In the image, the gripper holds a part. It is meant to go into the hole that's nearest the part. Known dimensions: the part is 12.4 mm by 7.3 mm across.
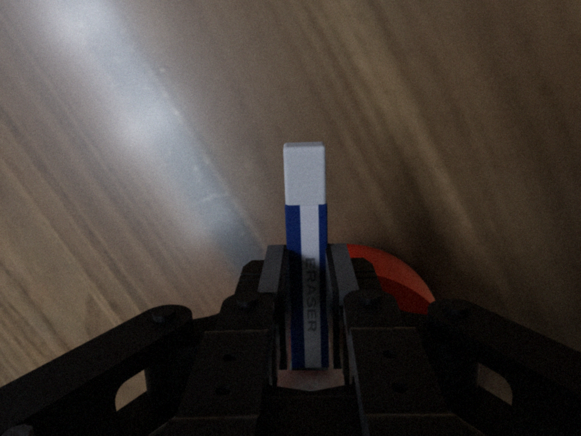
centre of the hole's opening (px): (309, 364)
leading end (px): (310, 361)
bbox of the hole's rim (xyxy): [289, 358, 328, 370]
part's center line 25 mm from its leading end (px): (308, 297)
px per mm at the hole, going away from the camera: 1.5
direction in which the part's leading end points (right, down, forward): [0.04, 0.93, 0.37]
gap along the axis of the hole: 3.3 mm
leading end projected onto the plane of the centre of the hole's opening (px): (310, 370)
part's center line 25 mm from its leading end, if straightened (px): (307, 292)
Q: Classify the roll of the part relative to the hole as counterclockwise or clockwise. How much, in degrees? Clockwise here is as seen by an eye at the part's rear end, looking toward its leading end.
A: counterclockwise, 3.7 degrees
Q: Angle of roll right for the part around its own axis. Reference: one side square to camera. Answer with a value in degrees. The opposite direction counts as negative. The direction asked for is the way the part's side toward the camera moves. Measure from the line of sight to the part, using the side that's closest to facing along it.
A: 0.4
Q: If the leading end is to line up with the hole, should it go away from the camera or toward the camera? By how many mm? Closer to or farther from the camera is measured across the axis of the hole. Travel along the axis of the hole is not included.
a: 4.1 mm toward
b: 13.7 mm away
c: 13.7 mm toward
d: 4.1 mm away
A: d
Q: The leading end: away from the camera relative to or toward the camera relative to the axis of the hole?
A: toward
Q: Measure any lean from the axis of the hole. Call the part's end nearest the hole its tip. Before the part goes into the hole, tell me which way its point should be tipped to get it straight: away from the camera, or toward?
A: Toward
